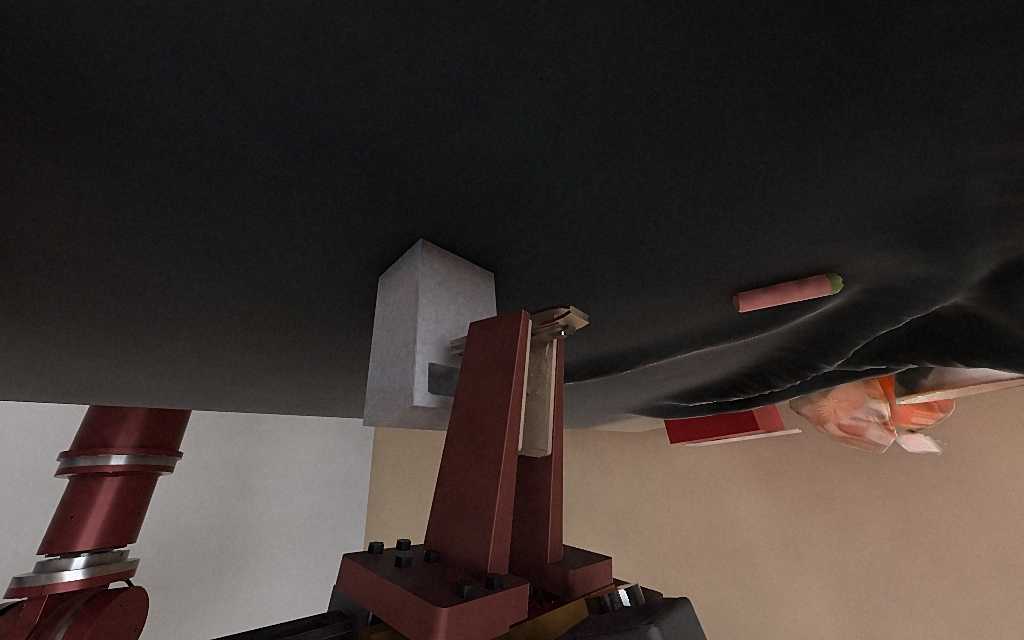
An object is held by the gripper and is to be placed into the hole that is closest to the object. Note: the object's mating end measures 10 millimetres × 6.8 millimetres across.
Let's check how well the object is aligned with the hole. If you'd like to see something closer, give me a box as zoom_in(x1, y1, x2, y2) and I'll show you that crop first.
zoom_in(380, 280, 520, 420)
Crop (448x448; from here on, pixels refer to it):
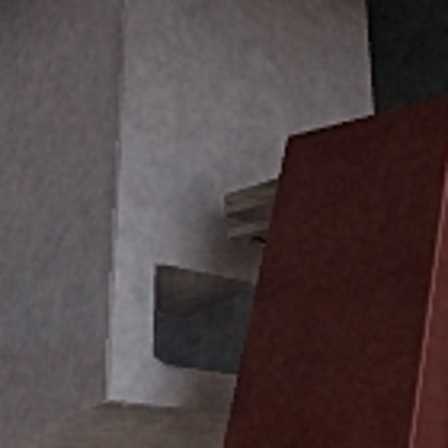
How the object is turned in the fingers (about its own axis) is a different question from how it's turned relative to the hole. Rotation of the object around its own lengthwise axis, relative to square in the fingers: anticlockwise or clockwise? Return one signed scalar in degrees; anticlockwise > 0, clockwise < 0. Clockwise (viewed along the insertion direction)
+6
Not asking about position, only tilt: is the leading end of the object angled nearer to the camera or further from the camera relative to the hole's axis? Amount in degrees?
nearer, 1 degree
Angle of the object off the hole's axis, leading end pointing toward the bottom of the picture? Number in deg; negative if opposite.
-9
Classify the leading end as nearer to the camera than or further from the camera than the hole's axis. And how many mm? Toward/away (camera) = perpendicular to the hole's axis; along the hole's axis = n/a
further, 8.6 mm
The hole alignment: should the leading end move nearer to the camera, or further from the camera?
nearer
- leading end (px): [251, 224]
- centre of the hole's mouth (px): [208, 321]
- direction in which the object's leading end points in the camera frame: [-0.77, 0.23, 0.59]
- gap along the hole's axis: 4.5 mm
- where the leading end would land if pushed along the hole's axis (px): [229, 235]
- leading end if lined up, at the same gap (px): [231, 311]
